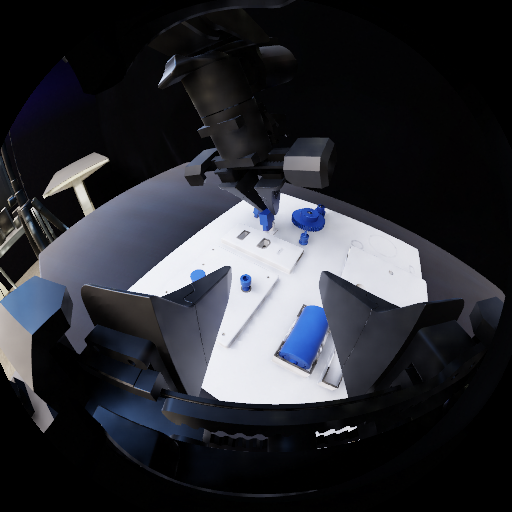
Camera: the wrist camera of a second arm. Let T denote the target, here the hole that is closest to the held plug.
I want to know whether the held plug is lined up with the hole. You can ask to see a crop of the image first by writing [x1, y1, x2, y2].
[210, 180, 310, 280]
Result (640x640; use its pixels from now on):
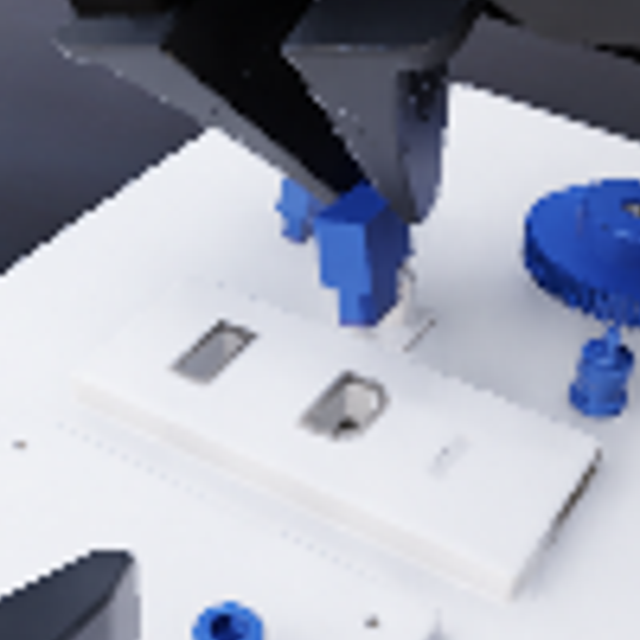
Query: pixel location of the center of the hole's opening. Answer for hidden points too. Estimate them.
[347, 407]
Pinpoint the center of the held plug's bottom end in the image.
[373, 311]
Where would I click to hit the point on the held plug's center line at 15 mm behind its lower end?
[366, 250]
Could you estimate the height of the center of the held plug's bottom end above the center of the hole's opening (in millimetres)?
22.4
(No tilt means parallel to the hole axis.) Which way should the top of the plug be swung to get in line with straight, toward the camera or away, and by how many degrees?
Toward the camera, 9°
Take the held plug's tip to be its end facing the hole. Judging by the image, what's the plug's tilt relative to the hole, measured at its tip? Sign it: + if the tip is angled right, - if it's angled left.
10°
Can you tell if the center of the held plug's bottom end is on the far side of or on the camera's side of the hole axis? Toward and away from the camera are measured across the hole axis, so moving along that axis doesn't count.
Far side
